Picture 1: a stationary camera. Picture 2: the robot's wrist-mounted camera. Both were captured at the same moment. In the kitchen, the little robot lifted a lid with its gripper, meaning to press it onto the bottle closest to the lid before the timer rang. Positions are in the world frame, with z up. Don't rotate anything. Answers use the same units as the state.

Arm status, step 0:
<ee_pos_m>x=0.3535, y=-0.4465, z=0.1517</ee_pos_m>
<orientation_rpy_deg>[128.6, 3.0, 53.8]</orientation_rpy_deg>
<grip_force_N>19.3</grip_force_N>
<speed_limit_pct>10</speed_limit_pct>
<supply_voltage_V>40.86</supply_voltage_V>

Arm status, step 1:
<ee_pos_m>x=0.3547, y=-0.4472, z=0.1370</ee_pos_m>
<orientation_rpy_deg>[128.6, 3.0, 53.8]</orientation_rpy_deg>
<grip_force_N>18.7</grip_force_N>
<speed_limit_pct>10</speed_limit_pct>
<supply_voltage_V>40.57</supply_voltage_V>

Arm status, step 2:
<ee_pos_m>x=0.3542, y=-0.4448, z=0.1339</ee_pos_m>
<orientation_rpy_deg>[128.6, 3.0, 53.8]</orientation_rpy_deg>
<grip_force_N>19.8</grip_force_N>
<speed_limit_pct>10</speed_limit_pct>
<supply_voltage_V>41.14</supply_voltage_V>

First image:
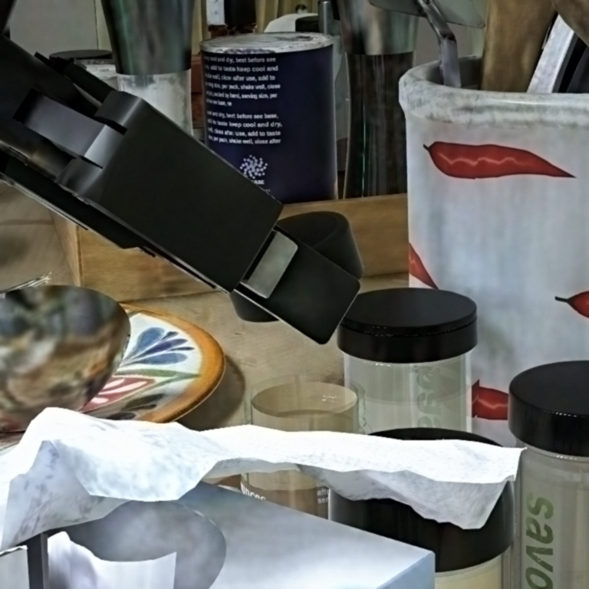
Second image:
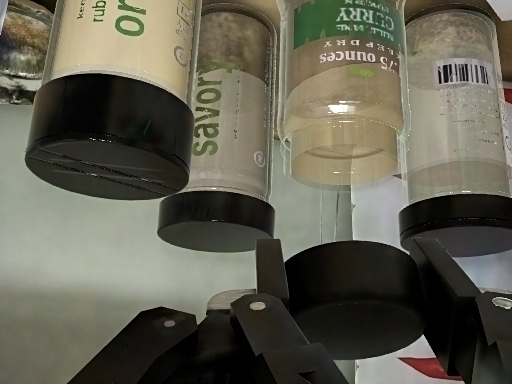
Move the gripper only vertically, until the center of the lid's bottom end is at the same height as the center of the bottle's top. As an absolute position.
x=0.3542, y=-0.4448, z=0.1008

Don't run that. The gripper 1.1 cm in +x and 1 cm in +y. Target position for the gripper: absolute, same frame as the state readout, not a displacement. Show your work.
Now at x=0.3542, y=-0.4448, z=0.1339
Move by x=0.0110, y=0.0100, z=0.0000
x: 0.3542 + 0.0110 = 0.3652
y: -0.4448 + 0.0100 = -0.4348
z: 0.1339 + 0.0000 = 0.1339
=> x=0.3652, y=-0.4348, z=0.1339

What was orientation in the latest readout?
[128.6, 3.0, 53.8]
